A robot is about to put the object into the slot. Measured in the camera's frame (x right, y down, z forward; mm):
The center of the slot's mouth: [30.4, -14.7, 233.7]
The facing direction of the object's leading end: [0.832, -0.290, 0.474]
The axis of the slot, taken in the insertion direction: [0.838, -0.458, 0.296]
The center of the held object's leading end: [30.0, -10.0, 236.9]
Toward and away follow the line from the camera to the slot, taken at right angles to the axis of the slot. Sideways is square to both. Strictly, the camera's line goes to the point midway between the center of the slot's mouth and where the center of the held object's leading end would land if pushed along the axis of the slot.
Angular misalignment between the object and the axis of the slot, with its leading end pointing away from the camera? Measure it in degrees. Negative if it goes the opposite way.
11.5

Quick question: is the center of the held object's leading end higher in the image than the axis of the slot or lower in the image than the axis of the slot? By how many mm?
4 mm lower

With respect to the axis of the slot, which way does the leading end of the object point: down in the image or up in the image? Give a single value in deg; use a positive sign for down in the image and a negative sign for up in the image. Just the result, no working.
8.1

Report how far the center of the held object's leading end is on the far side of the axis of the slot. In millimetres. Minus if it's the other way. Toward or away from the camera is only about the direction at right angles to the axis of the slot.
4
